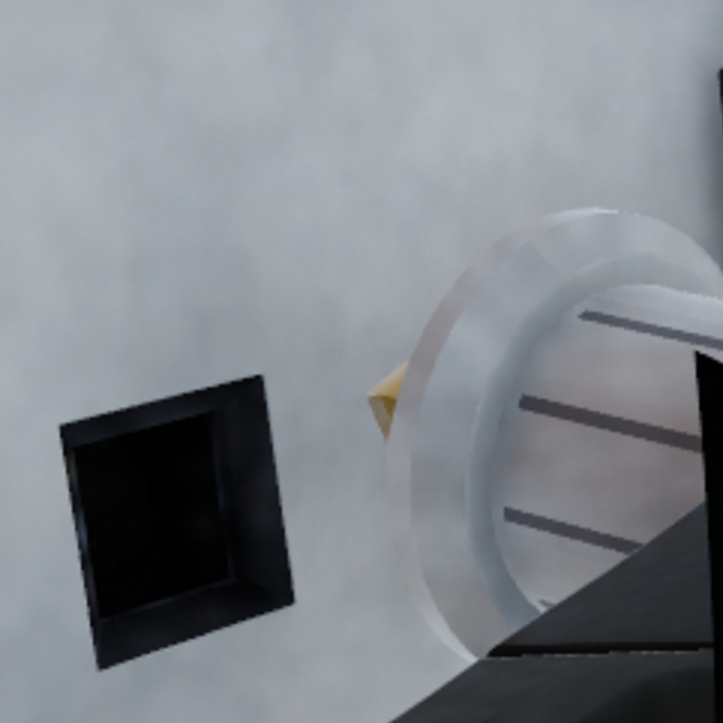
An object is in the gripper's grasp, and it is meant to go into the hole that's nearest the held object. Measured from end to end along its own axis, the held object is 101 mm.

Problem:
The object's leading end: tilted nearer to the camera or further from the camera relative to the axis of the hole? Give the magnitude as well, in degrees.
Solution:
0°

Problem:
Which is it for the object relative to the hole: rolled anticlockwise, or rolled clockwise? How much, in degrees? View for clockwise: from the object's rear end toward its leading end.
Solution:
anticlockwise, 23°

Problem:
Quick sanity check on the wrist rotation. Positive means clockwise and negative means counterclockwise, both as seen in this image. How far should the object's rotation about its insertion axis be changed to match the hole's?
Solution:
23°

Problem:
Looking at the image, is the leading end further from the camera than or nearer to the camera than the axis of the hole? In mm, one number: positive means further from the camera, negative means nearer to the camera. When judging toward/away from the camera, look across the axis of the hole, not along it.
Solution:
5.9

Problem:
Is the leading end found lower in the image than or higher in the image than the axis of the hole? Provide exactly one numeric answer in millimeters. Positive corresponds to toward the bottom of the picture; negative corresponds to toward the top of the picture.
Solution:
-8.1

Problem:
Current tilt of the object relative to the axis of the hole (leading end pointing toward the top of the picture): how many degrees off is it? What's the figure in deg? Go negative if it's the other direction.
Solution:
7

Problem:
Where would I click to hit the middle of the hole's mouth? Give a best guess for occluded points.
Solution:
[183, 518]

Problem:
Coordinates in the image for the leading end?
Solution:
[425, 408]

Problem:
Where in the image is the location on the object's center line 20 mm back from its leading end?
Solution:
[660, 467]

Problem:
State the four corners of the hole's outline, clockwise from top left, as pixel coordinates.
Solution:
[67, 431], [258, 382], [289, 598], [103, 662]

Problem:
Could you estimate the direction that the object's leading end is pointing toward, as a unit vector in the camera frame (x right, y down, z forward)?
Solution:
[-0.72, -0.15, 0.68]

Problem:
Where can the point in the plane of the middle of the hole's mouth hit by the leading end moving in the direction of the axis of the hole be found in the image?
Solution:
[272, 397]

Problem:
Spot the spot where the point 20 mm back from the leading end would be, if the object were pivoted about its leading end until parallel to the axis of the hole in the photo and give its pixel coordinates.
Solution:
[668, 426]
